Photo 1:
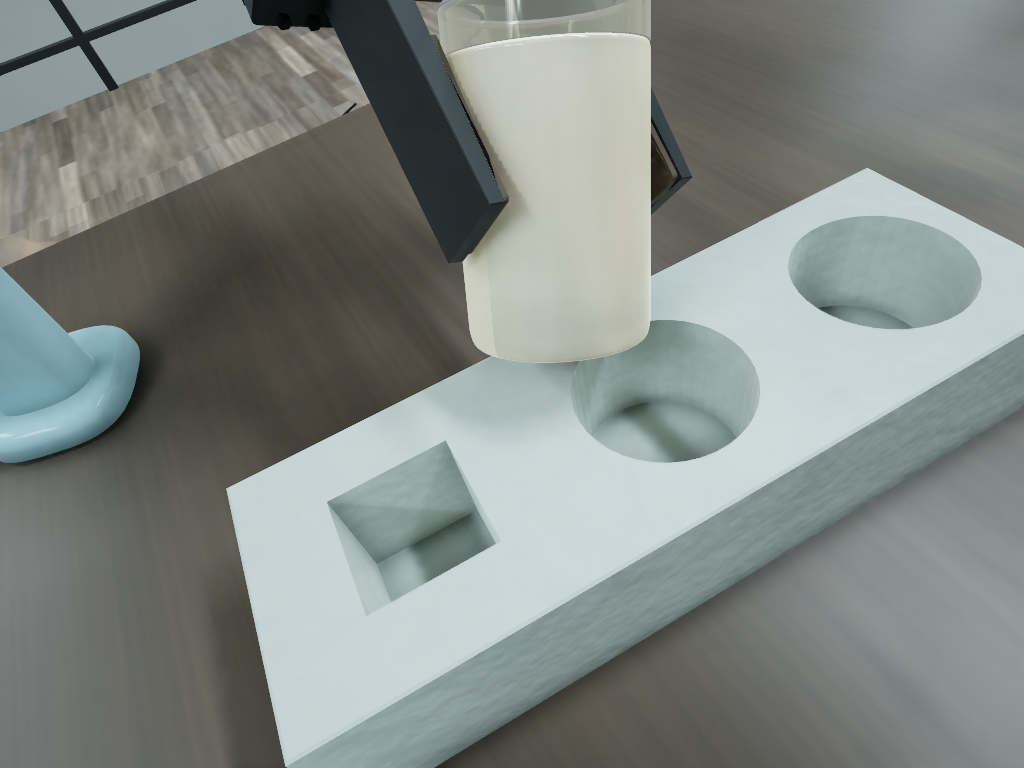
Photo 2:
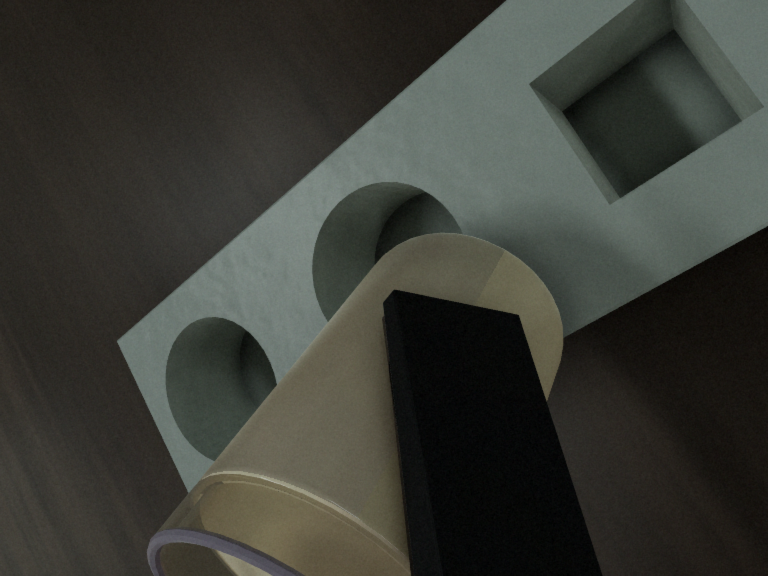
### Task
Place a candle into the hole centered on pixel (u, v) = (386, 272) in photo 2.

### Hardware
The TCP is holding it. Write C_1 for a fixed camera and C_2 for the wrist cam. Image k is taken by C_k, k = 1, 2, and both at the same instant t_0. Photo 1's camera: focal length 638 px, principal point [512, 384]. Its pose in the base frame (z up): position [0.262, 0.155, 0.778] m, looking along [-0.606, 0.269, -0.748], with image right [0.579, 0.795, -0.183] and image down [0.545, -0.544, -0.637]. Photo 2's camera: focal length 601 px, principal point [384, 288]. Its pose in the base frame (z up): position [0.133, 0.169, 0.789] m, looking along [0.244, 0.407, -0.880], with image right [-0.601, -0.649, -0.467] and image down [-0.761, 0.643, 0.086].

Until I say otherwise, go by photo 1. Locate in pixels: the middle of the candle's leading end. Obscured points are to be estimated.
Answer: [559, 336]
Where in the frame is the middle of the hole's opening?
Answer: [662, 384]
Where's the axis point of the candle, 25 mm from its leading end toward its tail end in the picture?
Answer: [555, 247]
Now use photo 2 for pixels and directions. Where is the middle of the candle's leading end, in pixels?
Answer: [463, 315]
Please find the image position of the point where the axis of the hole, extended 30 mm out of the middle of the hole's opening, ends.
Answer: [329, 280]
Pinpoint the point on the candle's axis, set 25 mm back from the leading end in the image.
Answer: [425, 383]
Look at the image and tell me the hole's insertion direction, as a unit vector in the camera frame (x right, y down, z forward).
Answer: [0.47, -0.09, 0.88]
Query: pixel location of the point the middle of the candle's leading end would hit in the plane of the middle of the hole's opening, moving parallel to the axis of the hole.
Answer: [479, 310]
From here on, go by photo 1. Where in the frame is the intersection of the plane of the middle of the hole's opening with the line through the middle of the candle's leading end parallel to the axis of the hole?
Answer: [564, 363]
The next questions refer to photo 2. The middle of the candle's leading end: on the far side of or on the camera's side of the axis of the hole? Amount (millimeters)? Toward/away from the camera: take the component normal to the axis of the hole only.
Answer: 24.8 mm to the camera's side
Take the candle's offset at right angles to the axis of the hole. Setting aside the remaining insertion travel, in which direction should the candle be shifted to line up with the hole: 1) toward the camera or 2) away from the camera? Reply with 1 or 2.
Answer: 2
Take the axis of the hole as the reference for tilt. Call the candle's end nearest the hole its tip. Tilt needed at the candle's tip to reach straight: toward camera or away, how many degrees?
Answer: Away, 10°
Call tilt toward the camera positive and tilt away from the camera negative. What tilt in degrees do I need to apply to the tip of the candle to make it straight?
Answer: -10°
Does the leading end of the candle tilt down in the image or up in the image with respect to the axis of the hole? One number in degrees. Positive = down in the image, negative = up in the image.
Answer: -28
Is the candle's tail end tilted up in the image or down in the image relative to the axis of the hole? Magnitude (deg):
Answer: 28° down
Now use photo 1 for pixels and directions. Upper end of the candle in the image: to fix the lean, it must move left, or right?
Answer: left
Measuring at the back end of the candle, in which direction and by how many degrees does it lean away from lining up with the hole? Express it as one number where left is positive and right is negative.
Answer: -4°
